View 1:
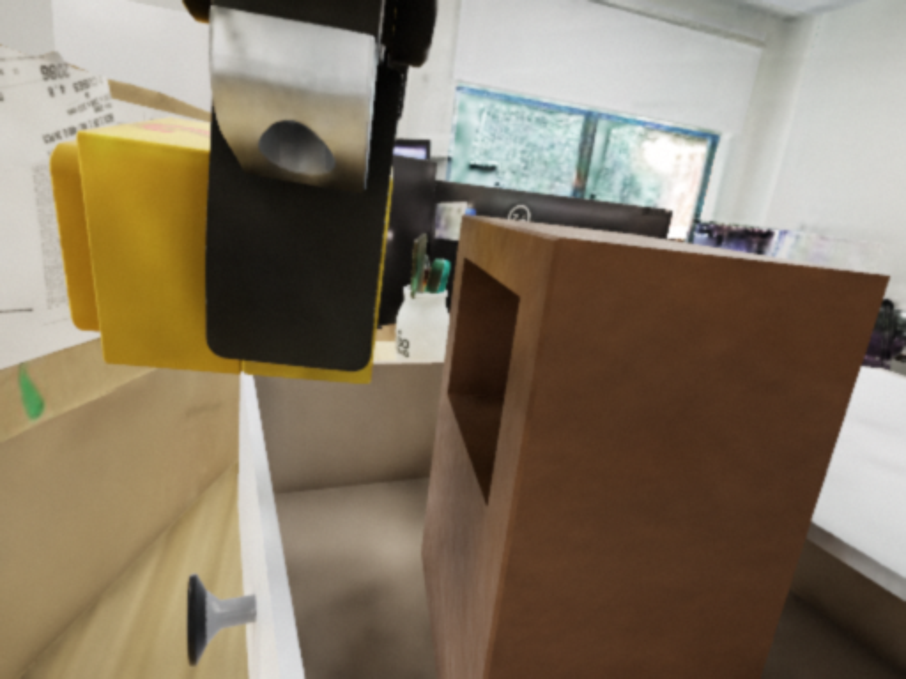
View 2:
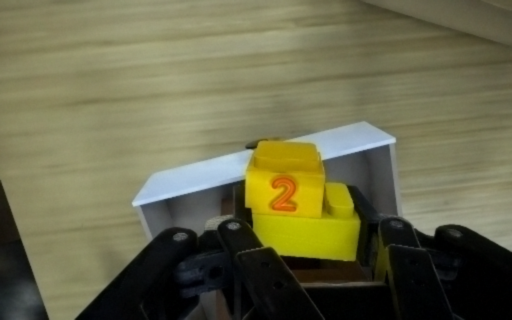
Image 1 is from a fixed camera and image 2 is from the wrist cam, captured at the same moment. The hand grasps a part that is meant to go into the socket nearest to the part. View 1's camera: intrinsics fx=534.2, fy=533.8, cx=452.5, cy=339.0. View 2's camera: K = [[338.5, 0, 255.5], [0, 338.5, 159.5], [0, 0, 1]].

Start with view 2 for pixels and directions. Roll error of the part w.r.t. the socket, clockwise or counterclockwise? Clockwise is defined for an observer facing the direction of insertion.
Clockwise

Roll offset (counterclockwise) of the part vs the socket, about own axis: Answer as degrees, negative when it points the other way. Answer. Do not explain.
-9.9
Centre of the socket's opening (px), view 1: x=473, y=358
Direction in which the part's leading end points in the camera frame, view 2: [-0.03, 0.95, 0.31]
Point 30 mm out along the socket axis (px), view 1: x=315, y=346

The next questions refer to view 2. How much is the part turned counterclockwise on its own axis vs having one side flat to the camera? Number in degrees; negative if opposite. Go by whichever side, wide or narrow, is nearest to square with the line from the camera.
3.2
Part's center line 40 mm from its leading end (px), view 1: x=146, y=217
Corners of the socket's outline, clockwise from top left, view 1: x=464, y=256, x=520, y=296, x=487, y=509, x=447, y=394
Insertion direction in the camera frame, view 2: [-0.03, 0.95, 0.30]
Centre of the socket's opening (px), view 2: x=285, y=250
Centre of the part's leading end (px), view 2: x=298, y=237

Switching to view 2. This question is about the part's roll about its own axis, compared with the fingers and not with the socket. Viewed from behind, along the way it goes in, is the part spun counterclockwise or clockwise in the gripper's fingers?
clockwise
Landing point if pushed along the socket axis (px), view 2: x=295, y=272
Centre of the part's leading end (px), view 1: x=382, y=246
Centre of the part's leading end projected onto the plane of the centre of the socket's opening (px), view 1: x=484, y=257

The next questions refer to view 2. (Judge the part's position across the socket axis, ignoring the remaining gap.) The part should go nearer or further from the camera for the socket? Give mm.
Further, 18.6 mm.

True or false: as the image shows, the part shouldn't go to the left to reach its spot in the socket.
False

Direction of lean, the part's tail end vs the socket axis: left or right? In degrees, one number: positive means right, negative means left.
0.2
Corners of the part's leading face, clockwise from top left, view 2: x=252, y=218, x=344, y=224, x=355, y=261, x=243, y=252
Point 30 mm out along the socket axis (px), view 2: x=288, y=200
